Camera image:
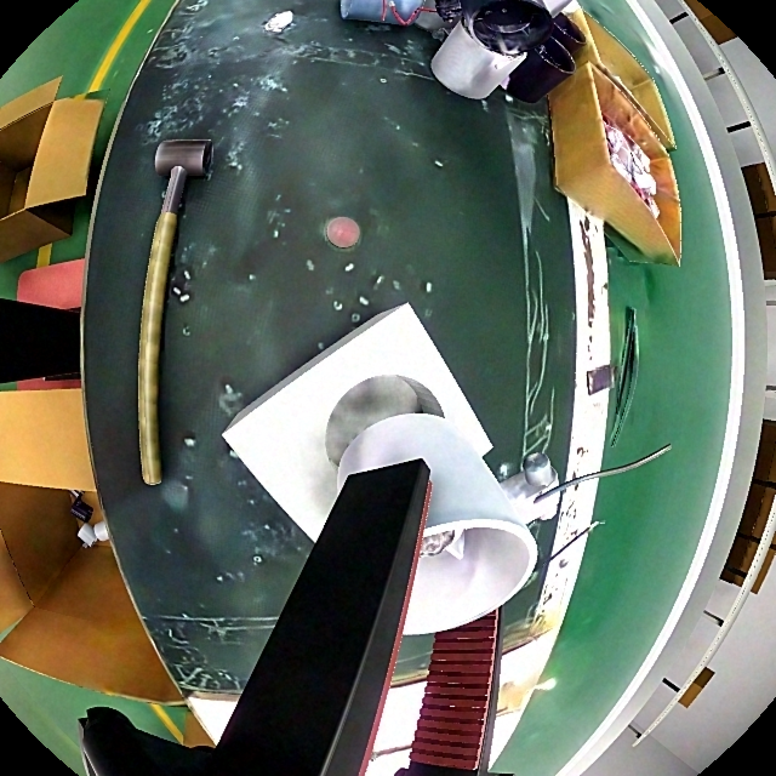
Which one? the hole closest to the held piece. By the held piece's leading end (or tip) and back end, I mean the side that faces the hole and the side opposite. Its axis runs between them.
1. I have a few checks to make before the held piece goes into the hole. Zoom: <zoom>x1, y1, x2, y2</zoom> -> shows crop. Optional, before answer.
<zoom>130, 260, 520, 650</zoom>
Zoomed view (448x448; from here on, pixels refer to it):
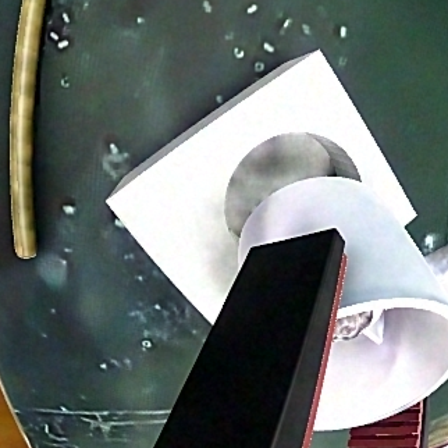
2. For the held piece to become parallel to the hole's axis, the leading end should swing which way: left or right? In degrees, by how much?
8° left
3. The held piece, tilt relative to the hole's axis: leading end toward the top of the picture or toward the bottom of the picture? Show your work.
Leading end at [319, 247]
50 mm back along its center line: [356, 364]
If it were straight, that would be at [392, 314]
The difference has a component of 48.7 px toward the bottom of the picture
At about 3.29 px/mm, that's 48.7 / 3.29 = 14.8 mm
Its back end leans asin(14.8 / 50) = 17° that way, so its leading end points toward the top of the picture
Final answer: Up
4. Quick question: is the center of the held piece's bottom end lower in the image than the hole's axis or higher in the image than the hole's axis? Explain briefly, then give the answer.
Leading end at [319, 247], hole at [297, 204]
Gap along the axis ≈ 22.3 mm
Pushed straight in, it lands at [300, 228]
Its miss has a component of 24.0 px toward the bottom of the picture
Scale that way ≈ 2.42 px/mm
Offset = 24.0 / 2.42 = 9.9 mm
Final answer: Lower
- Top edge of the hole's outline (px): [297, 131]
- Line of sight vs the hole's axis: 22°
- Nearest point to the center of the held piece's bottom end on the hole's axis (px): [317, 220]
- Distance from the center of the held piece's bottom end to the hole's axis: 10.0 mm
